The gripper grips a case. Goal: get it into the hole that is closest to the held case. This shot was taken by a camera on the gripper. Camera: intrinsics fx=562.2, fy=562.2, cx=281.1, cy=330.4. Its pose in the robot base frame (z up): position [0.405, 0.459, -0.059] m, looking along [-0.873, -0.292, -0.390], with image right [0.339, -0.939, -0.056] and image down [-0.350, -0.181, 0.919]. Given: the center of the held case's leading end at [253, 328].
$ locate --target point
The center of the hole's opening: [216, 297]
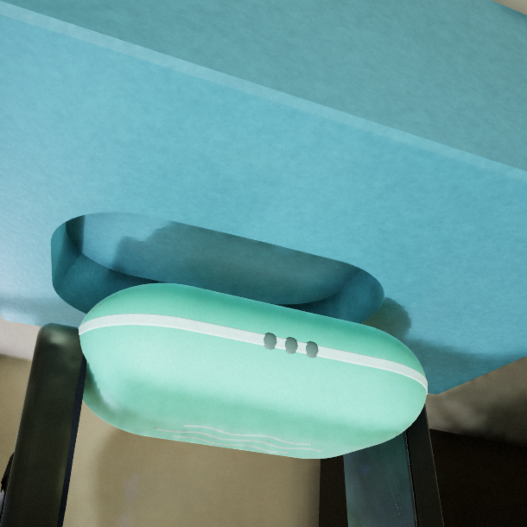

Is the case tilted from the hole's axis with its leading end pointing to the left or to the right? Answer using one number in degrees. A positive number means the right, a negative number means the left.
1.4
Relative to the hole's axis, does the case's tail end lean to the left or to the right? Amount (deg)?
left, 1.4 deg
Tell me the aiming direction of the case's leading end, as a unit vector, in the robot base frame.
[0.03, -0.02, -1.00]
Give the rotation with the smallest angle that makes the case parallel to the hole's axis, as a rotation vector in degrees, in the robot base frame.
[1, 2, 0]
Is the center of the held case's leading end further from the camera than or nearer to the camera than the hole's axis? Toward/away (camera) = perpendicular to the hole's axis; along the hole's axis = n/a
nearer
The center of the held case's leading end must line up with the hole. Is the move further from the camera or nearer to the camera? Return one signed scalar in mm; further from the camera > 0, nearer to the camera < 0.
3.1
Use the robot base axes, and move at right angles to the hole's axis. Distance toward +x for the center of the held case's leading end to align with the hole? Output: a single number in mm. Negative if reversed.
-4.8
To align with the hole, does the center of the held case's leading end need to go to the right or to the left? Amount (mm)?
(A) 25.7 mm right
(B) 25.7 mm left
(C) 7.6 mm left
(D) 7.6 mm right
C
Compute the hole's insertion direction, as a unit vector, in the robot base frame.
[0.00, 0.00, -1.00]
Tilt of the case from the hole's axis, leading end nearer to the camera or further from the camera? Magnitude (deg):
nearer, 1.5 deg
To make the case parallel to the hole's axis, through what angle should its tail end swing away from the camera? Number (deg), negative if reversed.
-1.5
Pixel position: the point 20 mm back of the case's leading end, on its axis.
[241, 433]
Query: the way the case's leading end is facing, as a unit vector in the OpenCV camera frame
[0.08, -0.93, 0.37]
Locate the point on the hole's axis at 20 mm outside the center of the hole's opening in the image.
[205, 394]
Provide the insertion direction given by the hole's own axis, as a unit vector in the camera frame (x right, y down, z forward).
[0.06, -0.92, 0.39]
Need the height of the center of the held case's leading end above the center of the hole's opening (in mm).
7.2 mm
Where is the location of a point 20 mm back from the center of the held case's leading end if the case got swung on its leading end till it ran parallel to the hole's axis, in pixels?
[244, 432]
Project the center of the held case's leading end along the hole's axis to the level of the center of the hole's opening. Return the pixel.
[256, 294]
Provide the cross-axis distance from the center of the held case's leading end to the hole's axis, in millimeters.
8.2 mm
